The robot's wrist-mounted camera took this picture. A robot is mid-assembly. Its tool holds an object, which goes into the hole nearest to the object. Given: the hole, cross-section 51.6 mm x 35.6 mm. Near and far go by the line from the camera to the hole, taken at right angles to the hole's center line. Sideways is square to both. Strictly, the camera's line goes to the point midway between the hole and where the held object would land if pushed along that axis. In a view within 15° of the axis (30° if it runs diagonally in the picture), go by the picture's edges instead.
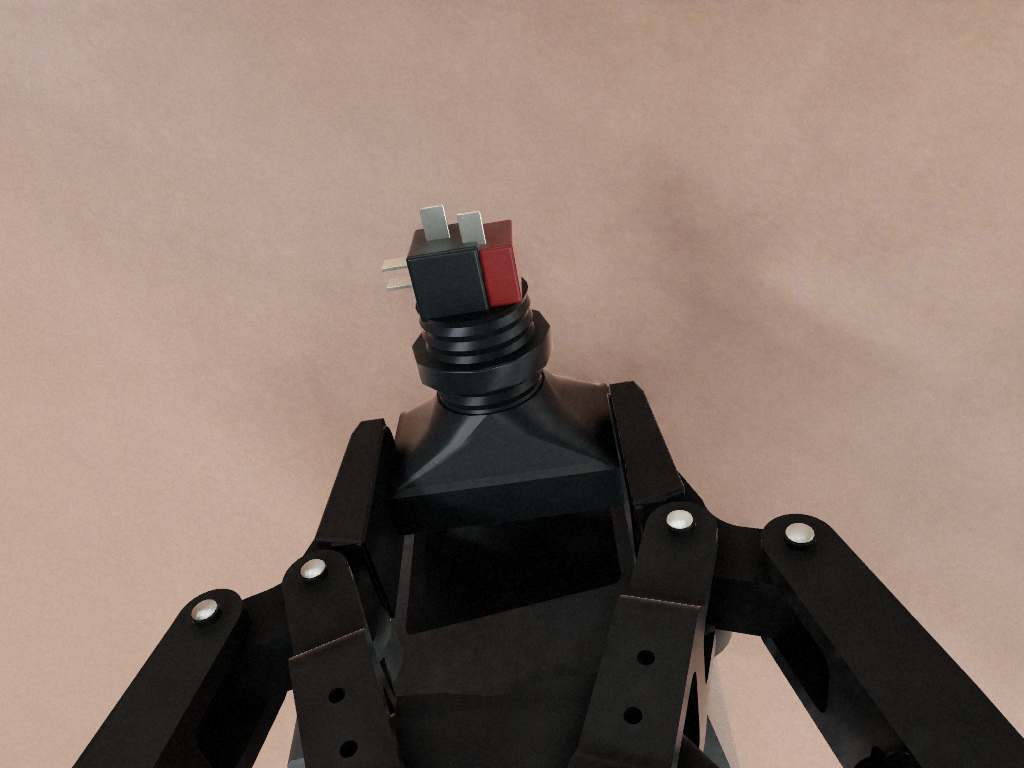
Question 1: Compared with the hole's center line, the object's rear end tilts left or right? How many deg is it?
Right, 13 deg

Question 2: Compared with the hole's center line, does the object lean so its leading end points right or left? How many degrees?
Left, 13 deg

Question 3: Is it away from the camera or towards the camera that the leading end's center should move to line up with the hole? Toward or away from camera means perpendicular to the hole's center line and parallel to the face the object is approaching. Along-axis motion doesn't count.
Towards

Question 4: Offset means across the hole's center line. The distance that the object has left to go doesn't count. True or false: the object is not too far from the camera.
False

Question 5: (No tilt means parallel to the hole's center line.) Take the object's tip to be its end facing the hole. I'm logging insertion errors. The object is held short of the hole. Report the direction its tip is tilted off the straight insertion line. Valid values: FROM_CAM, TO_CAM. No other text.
TO_CAM

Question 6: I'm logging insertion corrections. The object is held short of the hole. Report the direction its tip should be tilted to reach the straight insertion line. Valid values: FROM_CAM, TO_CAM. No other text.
FROM_CAM

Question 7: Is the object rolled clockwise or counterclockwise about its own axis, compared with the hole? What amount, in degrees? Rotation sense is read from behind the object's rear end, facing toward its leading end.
Counterclockwise, 1 deg

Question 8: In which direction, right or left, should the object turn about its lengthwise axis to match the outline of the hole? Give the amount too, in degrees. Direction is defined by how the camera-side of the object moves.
Left, 1 deg

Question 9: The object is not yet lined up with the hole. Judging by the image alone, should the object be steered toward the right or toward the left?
Toward the left

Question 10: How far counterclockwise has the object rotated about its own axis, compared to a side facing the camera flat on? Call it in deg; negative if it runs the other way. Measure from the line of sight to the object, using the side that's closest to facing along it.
-7

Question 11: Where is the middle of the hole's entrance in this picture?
x=508, y=547

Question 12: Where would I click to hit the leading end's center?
x=509, y=474

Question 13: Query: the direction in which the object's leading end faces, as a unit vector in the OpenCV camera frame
[0.17, 0.85, 0.50]

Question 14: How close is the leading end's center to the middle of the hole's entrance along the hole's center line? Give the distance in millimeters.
18 mm
